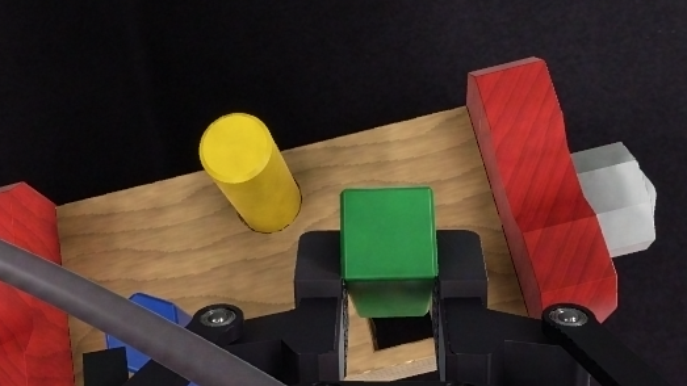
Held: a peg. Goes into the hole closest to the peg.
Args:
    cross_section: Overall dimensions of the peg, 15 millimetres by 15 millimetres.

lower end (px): (391, 281)
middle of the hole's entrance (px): (398, 310)
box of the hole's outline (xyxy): [359, 271, 439, 351]
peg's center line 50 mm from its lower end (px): (388, 236)
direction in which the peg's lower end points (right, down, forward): [0.07, 0.31, 0.95]
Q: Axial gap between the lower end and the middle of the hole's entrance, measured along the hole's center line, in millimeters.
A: Hard to tell from nearly end-on: about 9 to 32 mm. A look from the side would settle it.
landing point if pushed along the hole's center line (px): (396, 302)
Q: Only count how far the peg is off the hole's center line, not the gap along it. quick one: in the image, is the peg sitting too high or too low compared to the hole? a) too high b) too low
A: a
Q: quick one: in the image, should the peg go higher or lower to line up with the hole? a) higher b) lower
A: b
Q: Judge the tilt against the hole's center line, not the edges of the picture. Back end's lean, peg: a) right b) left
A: a
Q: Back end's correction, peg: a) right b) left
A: b
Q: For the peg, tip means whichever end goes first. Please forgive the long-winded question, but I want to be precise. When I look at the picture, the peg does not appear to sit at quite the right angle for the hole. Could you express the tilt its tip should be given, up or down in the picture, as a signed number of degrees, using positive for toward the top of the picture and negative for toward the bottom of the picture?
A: -3.0°
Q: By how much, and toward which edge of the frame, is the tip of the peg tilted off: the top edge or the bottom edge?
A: 3.0° toward the top edge
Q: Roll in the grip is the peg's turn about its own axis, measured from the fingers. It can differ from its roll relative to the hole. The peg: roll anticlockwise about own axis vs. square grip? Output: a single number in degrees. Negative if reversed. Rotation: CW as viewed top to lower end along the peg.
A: 1.4
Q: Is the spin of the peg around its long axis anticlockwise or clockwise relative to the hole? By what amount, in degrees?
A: clockwise, 11.5°
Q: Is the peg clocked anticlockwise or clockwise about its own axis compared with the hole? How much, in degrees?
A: clockwise, 11.5°
